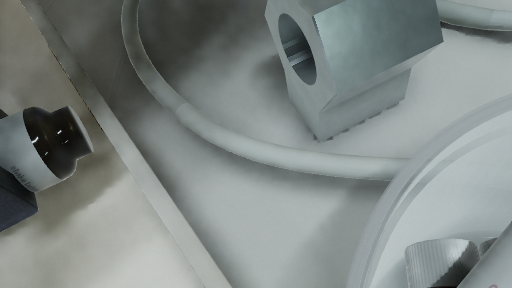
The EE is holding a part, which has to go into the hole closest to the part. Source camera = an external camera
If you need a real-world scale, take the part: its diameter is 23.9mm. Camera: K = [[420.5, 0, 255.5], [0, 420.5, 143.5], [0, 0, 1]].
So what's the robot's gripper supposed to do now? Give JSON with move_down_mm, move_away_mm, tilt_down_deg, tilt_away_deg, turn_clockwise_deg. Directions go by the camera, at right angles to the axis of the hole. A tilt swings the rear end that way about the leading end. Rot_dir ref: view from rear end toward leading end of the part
{"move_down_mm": 6.1, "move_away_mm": 0.7, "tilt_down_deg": 1, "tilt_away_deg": 1, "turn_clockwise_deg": 0}
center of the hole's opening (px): x=296, y=50
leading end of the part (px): x=80, y=129
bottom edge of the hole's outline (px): x=311, y=85
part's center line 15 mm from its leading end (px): x=32, y=150
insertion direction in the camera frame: [0.89, -0.44, 0.15]
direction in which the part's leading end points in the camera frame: [0.88, -0.43, 0.17]
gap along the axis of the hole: 73.3 mm
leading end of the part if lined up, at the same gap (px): x=90, y=146
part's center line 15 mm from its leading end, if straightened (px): x=33, y=150
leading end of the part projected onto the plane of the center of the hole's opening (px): x=289, y=32
